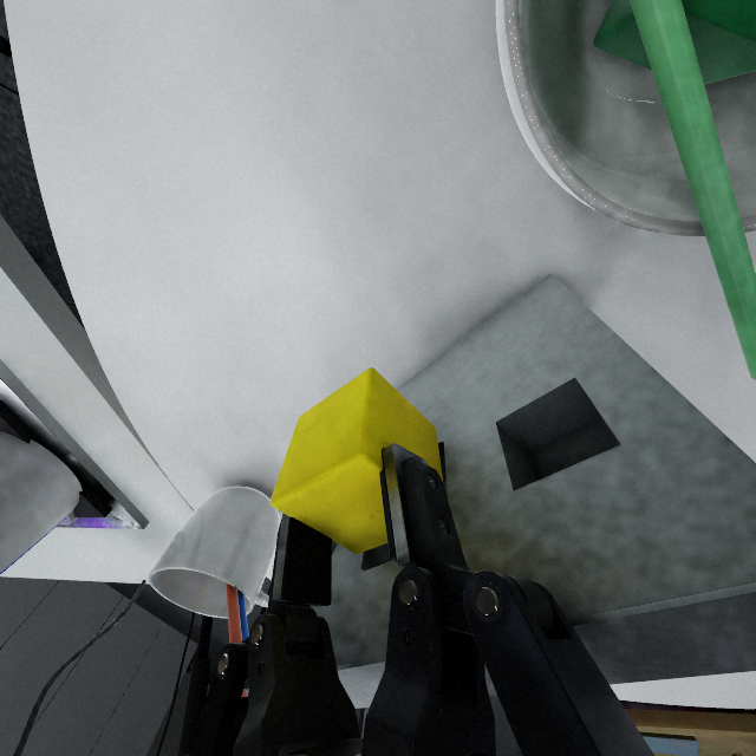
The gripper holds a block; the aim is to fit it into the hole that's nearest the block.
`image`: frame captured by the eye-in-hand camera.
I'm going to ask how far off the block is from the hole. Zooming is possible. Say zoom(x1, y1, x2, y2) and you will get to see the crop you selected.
zoom(250, 410, 510, 670)
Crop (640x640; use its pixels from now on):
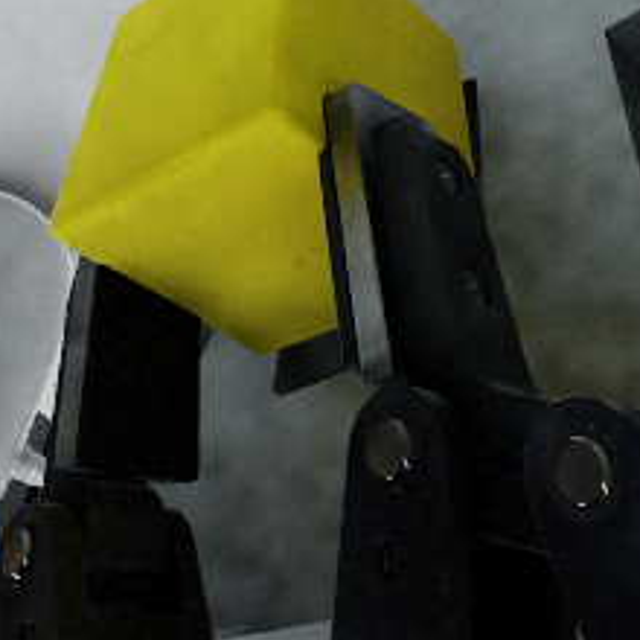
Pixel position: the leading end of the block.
x=366, y=193
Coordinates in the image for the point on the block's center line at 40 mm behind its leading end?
x=219, y=82
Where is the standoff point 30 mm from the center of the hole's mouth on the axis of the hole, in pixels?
x=265, y=146
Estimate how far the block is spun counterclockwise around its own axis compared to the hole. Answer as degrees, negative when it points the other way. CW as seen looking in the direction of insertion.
1
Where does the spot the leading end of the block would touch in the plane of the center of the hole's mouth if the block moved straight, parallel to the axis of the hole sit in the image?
x=390, y=211
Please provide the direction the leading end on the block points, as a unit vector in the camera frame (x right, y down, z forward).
[0.66, 0.62, 0.43]
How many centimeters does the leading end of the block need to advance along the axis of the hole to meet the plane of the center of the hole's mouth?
0.68 cm
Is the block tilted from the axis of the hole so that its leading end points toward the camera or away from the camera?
Away
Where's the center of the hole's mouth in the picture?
x=379, y=228
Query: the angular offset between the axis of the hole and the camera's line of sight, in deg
55°
